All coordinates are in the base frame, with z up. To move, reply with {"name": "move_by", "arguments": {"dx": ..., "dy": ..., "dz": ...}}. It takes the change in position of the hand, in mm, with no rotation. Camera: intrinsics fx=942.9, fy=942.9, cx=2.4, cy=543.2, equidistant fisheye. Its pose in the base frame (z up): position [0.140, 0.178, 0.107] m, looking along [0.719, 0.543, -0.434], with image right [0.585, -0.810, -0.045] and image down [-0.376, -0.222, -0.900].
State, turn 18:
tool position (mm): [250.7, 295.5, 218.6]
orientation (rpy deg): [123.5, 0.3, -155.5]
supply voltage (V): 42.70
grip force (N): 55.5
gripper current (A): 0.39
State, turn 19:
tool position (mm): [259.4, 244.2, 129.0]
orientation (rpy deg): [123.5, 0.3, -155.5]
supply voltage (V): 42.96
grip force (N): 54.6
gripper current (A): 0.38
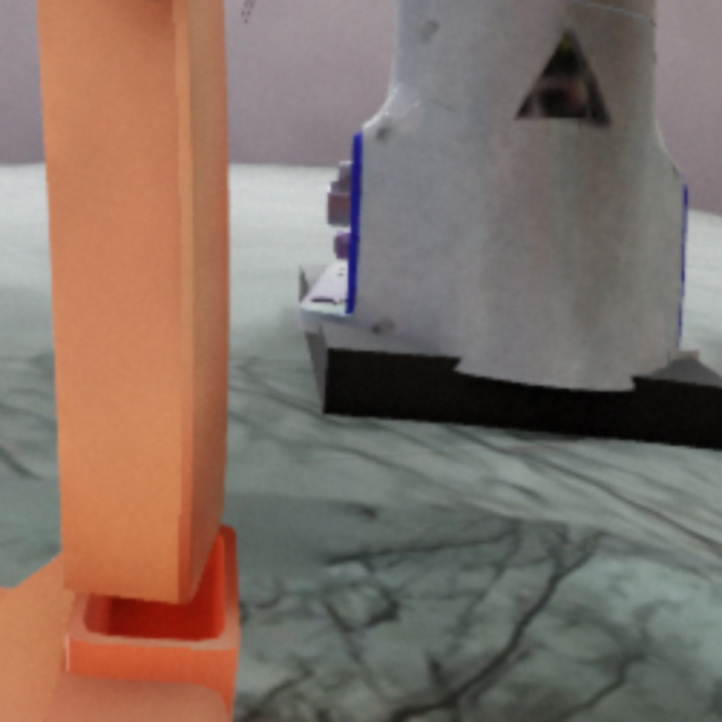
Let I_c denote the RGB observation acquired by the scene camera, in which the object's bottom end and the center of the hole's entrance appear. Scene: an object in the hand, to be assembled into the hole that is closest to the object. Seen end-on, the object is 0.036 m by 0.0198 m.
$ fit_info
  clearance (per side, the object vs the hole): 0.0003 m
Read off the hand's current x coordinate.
259.4 mm
